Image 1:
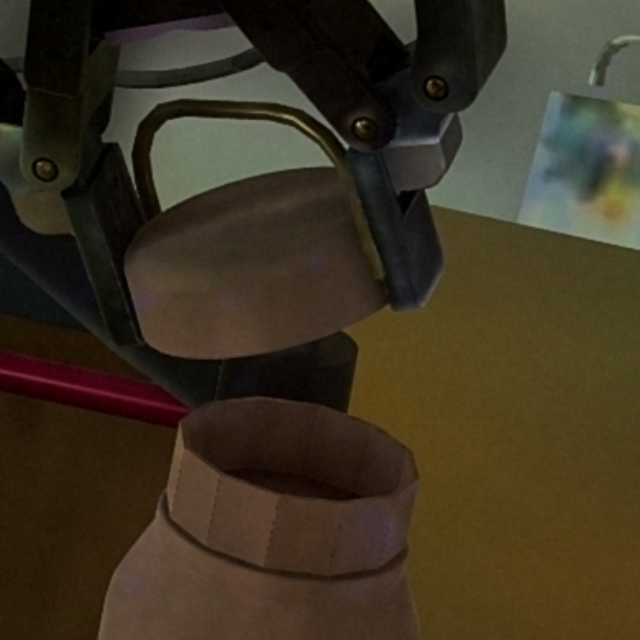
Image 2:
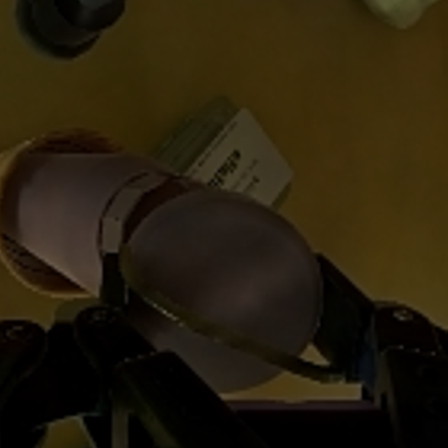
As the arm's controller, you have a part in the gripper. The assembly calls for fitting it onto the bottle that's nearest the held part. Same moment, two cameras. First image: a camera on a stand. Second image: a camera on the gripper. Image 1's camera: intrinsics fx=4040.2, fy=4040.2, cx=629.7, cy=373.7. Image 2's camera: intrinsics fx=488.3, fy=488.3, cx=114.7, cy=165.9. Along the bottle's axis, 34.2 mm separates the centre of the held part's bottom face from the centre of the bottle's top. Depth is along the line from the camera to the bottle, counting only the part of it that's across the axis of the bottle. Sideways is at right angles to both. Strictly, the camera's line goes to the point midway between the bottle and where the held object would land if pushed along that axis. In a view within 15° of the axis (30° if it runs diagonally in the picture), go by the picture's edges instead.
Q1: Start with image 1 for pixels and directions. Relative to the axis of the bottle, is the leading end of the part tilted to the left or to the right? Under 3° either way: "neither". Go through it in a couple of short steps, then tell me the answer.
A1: Leading end at (278, 300)
30 mm back along its center line: (244, 170)
If it were straight, that would be at (305, 170)
The difference has a component of 59.6 px to the left
At about 4.78 px/mm, that's 59.6 / 4.78 = 12.5 mm
Its rear end leans asin(12.5 / 30) = 25° that way, so its leading end points to the right
=> Right
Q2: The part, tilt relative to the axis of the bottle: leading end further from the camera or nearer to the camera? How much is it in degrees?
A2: 1° further
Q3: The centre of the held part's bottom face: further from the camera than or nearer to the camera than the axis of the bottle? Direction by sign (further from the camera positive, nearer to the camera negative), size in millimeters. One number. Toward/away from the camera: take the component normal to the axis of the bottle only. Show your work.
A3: Image 1: leading end at (278, 300), bottle at (299, 448)
Image 2: leading end at (210, 278), bottle at (178, 241)
Let g be the gap along the axis, d the offset away from image 1's camera, and s the offset to the right in image 1
s ≈ -10.7 mm
In image 1 it looks 30.1 mm out along the axis: 0.92 g + 0.4 d = 30.1
In image 2 it looks 8.5 mm across the axis (down is positive): -0.85 d - 0.53 s = 8.5
Solving: g = 34.2 mm, d = -3.3 mm
=> -3.3
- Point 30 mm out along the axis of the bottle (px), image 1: (325, 322)
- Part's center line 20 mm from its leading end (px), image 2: (225, 304)
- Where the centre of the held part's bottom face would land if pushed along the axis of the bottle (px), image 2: (157, 258)
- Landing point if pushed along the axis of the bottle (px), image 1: (249, 445)
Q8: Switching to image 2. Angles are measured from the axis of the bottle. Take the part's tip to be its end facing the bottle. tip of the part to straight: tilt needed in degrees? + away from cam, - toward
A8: -20°
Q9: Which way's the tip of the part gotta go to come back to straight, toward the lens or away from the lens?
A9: Toward
